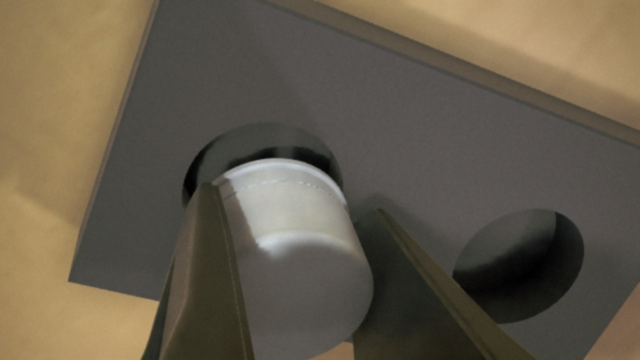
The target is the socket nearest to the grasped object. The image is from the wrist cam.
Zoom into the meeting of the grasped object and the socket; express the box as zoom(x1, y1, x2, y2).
zoom(100, 70, 390, 360)
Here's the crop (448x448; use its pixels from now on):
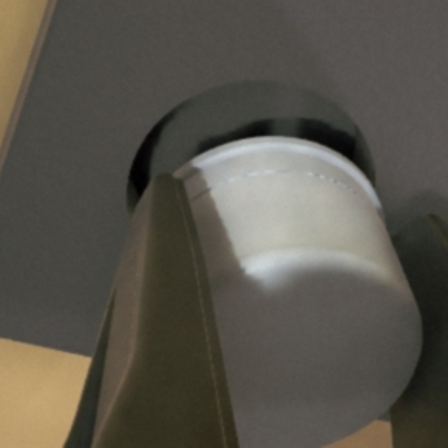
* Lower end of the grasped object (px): [262, 240]
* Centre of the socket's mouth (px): [253, 195]
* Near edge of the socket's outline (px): [227, 83]
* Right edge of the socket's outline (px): [374, 167]
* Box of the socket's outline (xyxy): [126, 79, 374, 298]
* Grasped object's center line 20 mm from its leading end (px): [286, 344]
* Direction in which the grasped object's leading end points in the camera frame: [-0.19, -0.54, 0.82]
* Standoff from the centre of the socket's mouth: 6.1 mm
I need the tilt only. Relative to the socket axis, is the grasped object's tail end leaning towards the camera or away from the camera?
Away
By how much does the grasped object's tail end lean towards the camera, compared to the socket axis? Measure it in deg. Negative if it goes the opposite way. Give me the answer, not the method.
-5.0
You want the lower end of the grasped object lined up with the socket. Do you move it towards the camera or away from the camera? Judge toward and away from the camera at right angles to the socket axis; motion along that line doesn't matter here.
Towards
